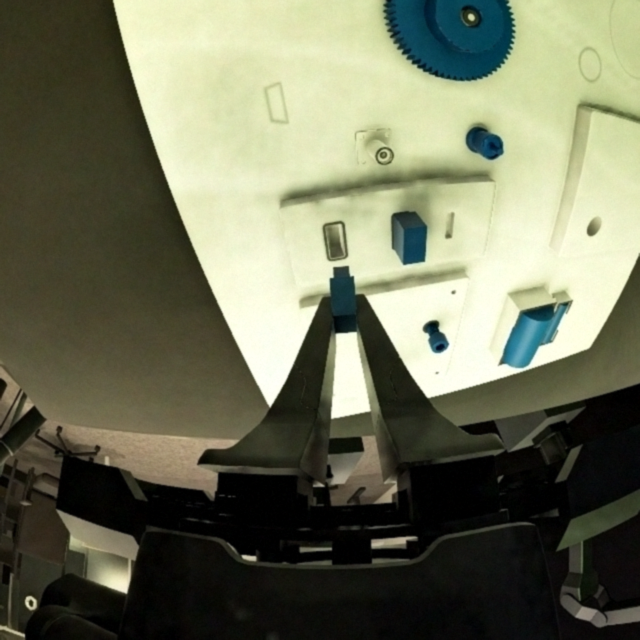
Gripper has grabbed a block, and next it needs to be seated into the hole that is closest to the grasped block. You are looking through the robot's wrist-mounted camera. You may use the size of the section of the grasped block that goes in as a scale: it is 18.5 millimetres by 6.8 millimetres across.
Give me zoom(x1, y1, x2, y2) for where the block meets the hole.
zoom(250, 180, 410, 340)
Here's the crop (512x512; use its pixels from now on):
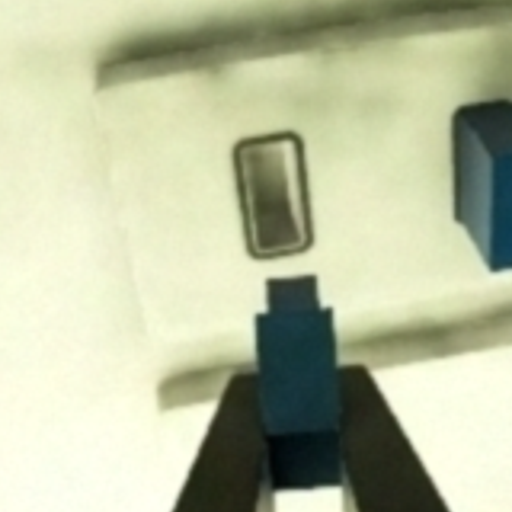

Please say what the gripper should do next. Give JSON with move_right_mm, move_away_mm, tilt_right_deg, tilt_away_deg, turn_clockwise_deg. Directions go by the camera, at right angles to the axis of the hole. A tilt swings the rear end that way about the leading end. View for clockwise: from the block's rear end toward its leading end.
{"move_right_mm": 2.6, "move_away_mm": -2.0, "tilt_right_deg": 8, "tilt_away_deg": 2, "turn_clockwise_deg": 0}

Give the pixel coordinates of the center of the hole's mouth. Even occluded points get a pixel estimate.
[274, 198]

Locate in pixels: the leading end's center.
[297, 330]

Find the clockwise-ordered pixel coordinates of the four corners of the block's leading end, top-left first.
[265, 278], [316, 273], [326, 379], [279, 383]

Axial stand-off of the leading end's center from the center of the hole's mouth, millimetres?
31.7 mm

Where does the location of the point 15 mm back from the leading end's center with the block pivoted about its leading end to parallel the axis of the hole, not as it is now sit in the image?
[318, 402]

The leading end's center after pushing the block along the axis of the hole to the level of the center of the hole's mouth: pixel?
[262, 212]

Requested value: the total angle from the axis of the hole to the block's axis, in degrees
8°
